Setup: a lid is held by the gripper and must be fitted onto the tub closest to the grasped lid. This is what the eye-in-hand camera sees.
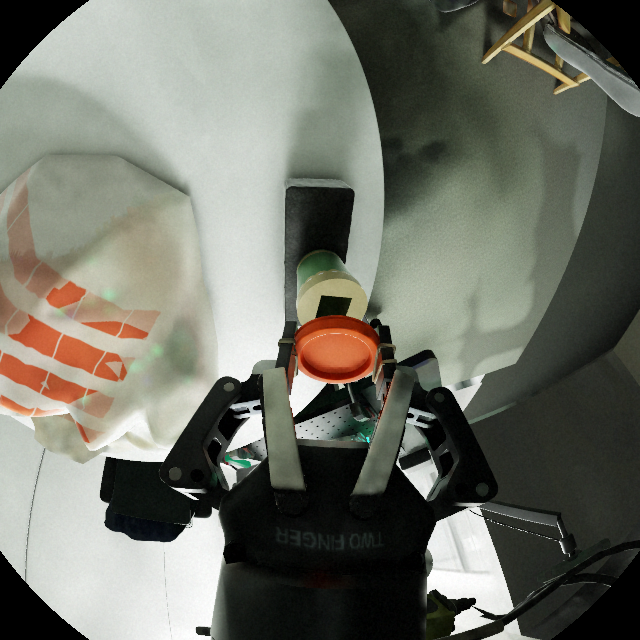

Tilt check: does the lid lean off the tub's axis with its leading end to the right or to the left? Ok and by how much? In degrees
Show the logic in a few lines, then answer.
Leading end at [336, 349]
10 mm back along its center line: [335, 362]
If it were straight, that would be at [340, 362]
The difference has a component of 4.2 px to the left
At about 1.82 px/mm, that's 4.2 / 1.82 = 2.3 mm
Its rear end leans asin(2.3 / 10) = 13° that way, so its leading end points to the right
So: Right, 13°
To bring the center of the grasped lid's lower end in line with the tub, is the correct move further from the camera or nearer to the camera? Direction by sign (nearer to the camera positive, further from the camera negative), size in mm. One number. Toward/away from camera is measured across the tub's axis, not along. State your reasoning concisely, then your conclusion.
Leading end at [336, 349], tub at [333, 309]
Gap along the axis ≈ 29.6 mm
Pushed straight on, it lands at [326, 316]
Its miss has a component of 4.2 px further from the camera
Scale that way ≈ 1.16 px/mm
Offset = 4.2 / 1.16 = 3.6 mm
So: 3.6
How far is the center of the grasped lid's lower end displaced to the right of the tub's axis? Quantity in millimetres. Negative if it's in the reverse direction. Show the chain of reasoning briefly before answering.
Leading end at [336, 349], tub at [333, 309]
Gap along the axis ≈ 29.6 mm
Pushed straight on, it lands at [326, 316]
Its miss has a component of 8.9 px to the left
Scale that way ≈ 1.55 px/mm
Offset = 8.9 / 1.55 = 5.7 mm
So: -5.7
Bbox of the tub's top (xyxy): [297, 278, 367, 335]
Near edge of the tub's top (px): [324, 280]
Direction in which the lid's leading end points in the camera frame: [0.06, -0.67, 0.74]
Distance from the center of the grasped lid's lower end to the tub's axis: 6.8 mm
